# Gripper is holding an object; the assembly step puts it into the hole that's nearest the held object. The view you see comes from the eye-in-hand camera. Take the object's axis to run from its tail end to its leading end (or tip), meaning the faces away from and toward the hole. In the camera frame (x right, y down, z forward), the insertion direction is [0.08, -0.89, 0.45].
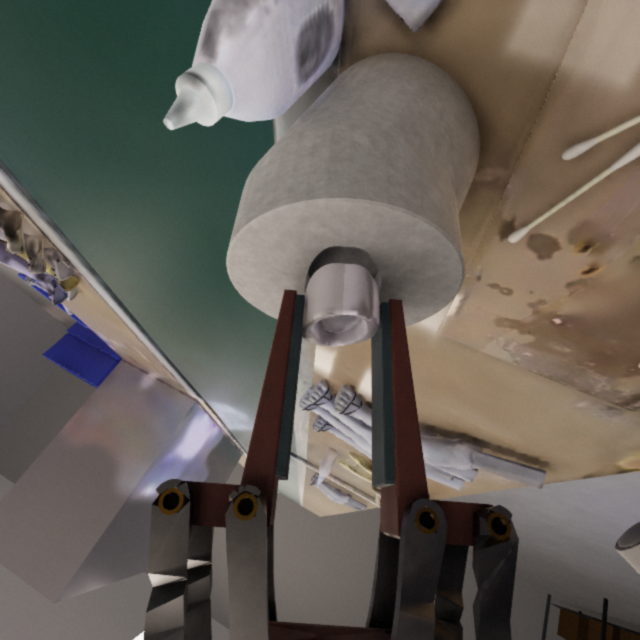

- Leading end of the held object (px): (341, 294)
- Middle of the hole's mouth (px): (341, 286)
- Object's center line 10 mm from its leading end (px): (339, 318)
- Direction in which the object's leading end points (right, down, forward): [0.07, -0.93, 0.36]
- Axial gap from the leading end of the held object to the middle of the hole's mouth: 0.37 cm
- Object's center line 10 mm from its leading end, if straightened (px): (339, 317)
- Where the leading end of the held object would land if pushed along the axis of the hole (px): (341, 286)
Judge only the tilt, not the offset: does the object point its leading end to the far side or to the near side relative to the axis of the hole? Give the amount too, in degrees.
6 degrees to the near side
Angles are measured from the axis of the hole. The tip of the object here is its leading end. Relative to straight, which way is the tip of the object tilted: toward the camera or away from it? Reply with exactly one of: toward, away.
toward
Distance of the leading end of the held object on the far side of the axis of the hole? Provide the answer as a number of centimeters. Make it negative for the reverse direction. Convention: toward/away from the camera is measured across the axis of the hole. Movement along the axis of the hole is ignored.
-0.01
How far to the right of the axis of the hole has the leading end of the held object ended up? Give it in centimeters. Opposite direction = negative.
-0.01
